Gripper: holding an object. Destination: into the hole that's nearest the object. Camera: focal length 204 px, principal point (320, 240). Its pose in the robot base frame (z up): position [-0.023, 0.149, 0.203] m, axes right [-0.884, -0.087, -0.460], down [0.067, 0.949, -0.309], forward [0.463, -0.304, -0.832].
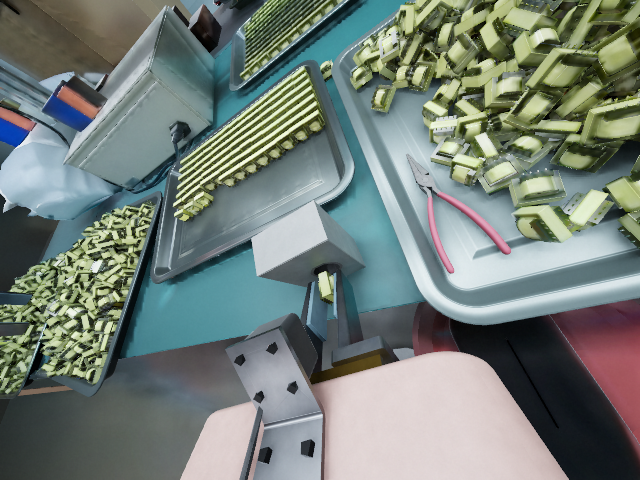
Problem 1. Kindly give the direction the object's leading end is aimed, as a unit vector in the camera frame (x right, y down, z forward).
[-0.17, -0.78, 0.60]
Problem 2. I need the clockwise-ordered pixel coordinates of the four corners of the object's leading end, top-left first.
(317, 274), (325, 270), (339, 279), (331, 283)
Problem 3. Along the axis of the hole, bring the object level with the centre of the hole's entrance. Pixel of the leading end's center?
(326, 270)
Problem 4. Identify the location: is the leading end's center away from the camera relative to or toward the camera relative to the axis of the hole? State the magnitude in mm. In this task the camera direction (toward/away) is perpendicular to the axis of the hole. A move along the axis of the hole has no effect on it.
Hard to tell from this view: somewhere between 3 mm toward and 8 mm away. I'd look again from closer, or from another side.
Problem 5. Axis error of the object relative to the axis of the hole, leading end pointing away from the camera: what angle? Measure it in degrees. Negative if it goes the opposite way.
9
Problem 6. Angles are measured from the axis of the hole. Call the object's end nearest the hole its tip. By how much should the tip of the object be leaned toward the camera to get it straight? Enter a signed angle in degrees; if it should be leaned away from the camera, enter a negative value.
9°
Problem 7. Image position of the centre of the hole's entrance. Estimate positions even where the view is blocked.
(326, 269)
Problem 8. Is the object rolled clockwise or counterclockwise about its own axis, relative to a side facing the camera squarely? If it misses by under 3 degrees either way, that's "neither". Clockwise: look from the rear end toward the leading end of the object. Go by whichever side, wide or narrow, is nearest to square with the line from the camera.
Counterclockwise
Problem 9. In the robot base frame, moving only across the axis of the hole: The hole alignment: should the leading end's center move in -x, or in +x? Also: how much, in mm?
1 mm -x
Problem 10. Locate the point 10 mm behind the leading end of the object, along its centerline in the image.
(331, 287)
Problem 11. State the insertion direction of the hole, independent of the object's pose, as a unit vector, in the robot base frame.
[0.41, -0.91, 0.00]
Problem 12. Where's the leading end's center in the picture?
(329, 277)
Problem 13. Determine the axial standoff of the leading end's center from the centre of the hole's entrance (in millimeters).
6
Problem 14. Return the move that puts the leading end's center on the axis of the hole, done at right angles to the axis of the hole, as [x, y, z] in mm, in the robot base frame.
[-1.1, -0.5, 2.6]
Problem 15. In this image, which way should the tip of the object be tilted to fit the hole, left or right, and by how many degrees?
Left, 5 degrees
